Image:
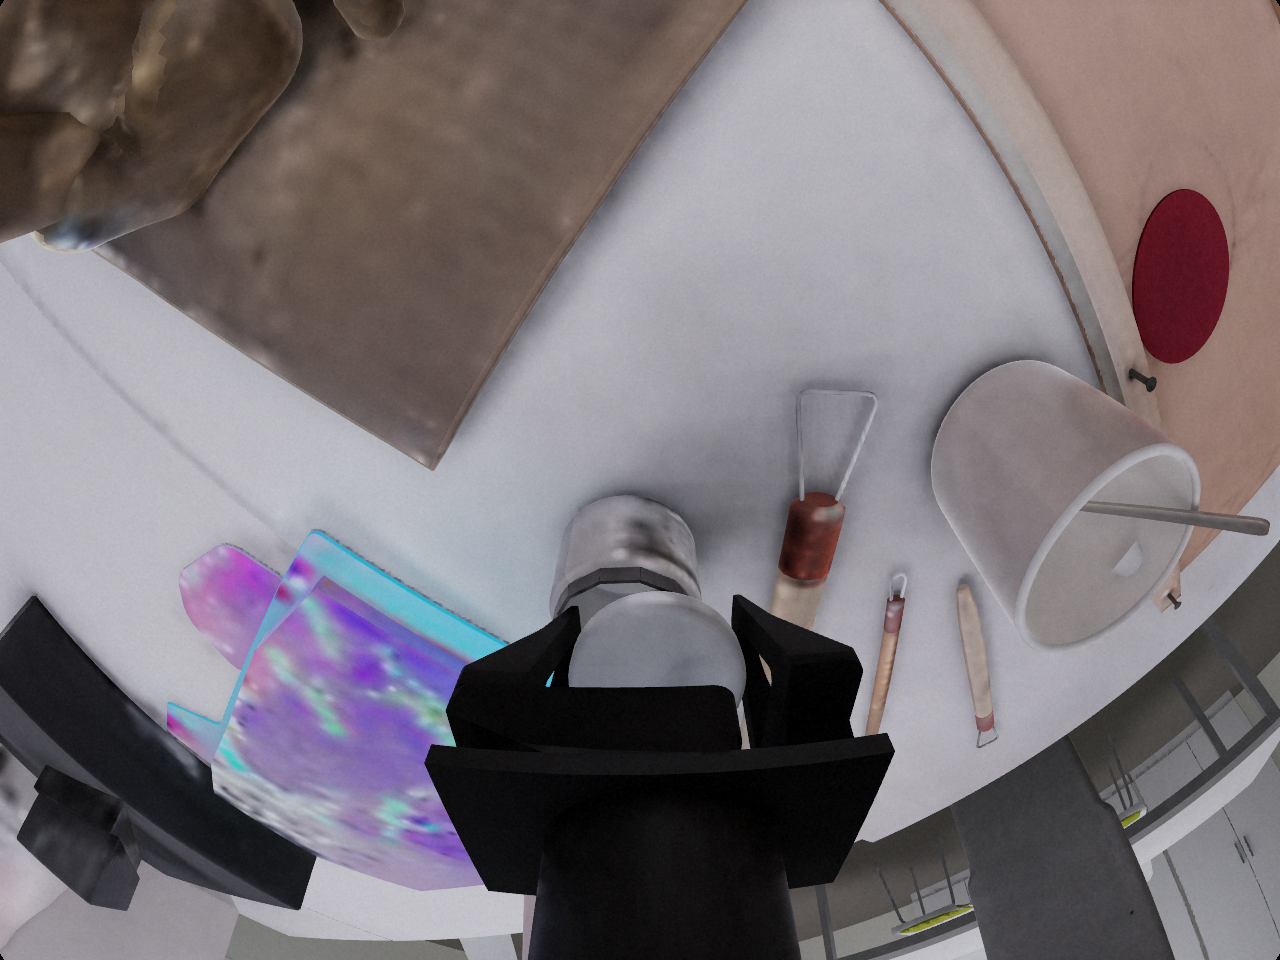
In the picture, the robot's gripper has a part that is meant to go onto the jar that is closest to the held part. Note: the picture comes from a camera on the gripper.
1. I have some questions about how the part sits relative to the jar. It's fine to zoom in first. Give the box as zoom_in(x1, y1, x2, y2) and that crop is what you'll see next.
zoom_in(450, 470, 850, 870)
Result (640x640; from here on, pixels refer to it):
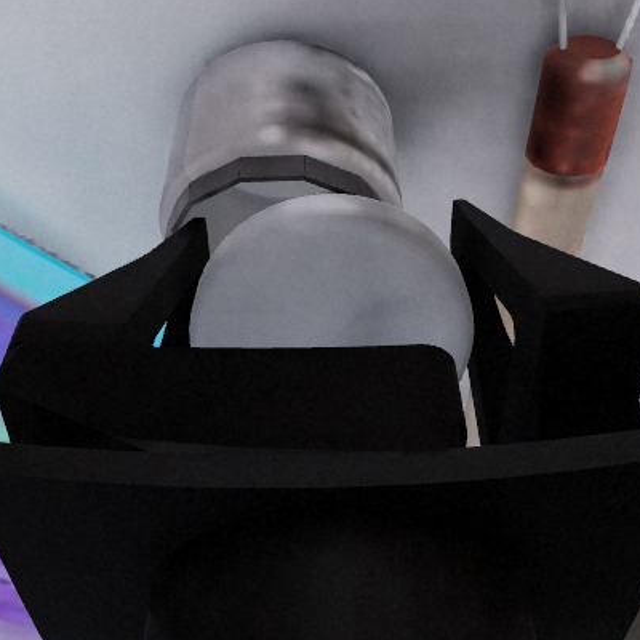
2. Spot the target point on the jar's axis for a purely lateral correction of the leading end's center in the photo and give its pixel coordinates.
(278, 315)
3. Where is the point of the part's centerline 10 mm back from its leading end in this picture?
(332, 342)
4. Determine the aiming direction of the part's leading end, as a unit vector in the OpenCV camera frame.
[0.01, -0.16, 0.99]
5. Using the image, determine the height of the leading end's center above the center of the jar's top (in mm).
16.8 mm
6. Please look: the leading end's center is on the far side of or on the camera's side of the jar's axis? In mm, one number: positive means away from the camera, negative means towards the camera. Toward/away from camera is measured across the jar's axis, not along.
1.5
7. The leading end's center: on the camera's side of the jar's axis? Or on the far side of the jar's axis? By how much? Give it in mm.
Far side, 1.5 mm
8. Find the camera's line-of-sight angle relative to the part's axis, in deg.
29 deg
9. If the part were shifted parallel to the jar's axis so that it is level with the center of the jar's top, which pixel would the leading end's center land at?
(329, 264)
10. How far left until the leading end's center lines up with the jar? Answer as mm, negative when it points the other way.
11.6
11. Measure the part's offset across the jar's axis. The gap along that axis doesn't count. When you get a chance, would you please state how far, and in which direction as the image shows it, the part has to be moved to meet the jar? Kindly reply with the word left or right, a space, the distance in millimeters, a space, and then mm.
left 11.6 mm
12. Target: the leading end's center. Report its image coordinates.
(331, 319)
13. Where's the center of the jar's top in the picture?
(280, 260)
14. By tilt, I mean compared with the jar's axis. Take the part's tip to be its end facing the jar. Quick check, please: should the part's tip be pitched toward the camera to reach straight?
Yes
